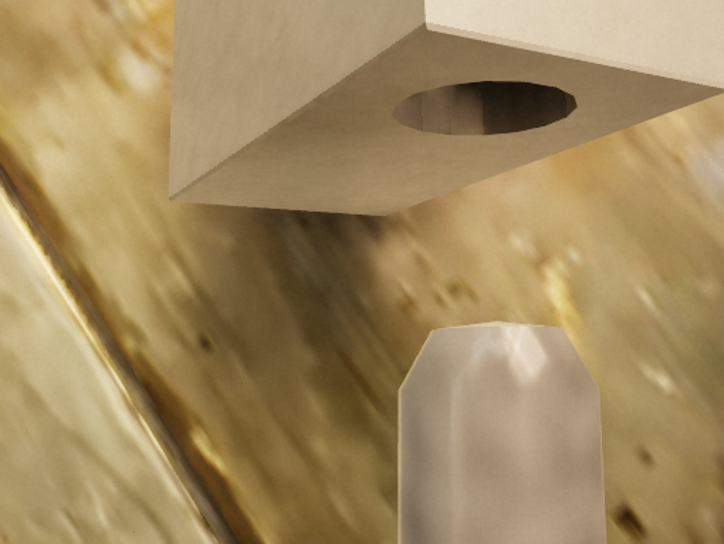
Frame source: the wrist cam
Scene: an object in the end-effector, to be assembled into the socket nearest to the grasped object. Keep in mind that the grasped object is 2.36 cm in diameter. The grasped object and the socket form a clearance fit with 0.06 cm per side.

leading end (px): x=496, y=321
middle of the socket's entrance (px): x=484, y=111
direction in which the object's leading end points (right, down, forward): [-0.01, -0.97, 0.22]
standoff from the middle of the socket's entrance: 28.6 mm
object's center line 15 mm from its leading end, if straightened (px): x=503, y=450
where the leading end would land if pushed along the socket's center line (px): x=485, y=96
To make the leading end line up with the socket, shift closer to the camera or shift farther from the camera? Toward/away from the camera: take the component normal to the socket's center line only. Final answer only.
farther
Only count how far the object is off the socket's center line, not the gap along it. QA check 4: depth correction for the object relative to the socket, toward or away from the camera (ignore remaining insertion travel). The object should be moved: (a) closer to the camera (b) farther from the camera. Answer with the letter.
b
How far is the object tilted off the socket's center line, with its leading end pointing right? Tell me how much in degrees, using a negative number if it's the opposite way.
1
